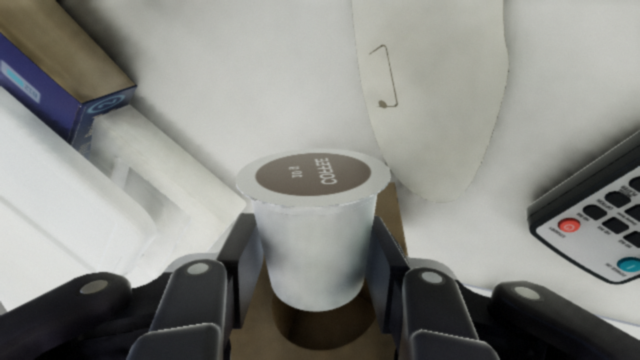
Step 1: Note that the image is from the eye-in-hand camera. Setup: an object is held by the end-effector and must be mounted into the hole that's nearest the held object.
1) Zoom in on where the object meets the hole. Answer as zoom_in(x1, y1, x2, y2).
zoom_in(210, 30, 540, 360)
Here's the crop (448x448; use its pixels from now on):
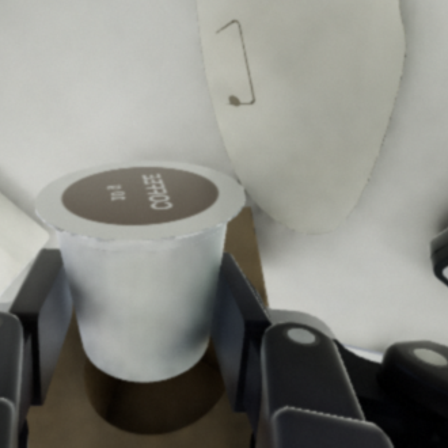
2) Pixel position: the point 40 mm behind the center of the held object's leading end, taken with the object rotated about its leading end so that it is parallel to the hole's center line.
(116, 220)
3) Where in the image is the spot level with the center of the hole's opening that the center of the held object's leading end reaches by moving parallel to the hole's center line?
(149, 344)
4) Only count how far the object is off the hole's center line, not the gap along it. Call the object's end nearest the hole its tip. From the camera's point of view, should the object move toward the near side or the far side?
Toward the near side.
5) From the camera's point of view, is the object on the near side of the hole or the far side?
The far side.
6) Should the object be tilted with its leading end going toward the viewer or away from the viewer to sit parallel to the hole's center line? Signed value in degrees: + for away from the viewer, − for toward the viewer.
+6.0
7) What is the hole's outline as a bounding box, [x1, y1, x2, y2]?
[83, 304, 231, 435]
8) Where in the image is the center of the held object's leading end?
(146, 332)
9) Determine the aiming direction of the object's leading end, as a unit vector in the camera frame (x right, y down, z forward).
[0.03, 0.92, 0.39]
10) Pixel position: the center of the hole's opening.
(156, 359)
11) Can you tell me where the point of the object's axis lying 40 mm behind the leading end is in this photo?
(140, 207)
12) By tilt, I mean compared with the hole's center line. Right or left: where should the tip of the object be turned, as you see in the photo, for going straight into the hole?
right
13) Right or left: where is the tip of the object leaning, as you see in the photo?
left
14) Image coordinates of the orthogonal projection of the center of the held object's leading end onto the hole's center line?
(153, 347)
